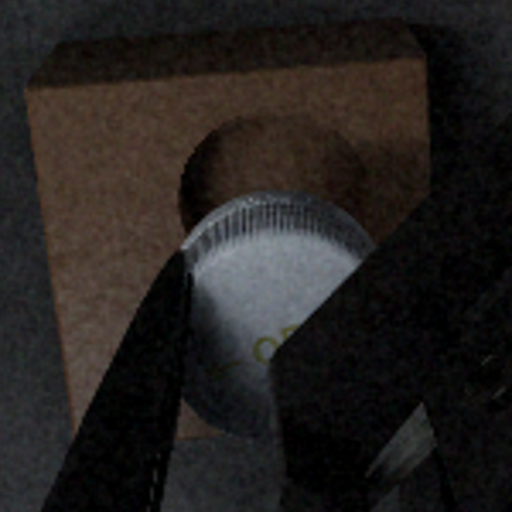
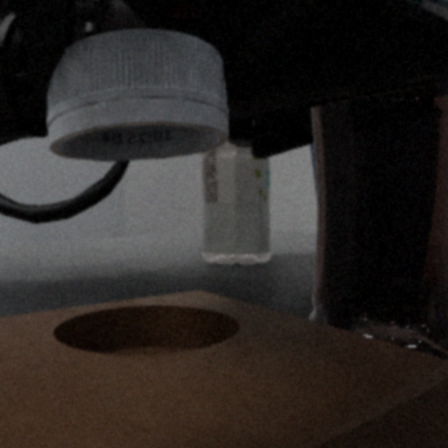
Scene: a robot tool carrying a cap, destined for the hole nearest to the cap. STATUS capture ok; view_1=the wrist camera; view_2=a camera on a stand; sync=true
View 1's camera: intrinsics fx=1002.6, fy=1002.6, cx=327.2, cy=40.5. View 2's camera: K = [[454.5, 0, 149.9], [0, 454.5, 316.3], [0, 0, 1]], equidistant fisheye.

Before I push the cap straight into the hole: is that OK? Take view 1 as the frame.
Not yet. Swing the cap's back end 4° away from the camera, pivoting on its leading end. Then push it straight in.
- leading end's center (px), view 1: (277, 291)
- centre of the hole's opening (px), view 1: (274, 200)
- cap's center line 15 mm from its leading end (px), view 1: (281, 341)
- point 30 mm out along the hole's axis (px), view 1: (279, 285)
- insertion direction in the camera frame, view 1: [-0.07, -0.25, 0.97]
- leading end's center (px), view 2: (139, 145)
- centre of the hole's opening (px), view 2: (146, 325)
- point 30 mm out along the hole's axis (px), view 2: (140, 152)
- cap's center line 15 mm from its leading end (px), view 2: (134, 63)
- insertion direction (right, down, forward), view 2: [0.03, 0.97, 0.24]
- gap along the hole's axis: 31.1 mm
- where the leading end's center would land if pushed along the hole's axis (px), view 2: (145, 325)
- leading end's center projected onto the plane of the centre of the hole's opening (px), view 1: (273, 201)
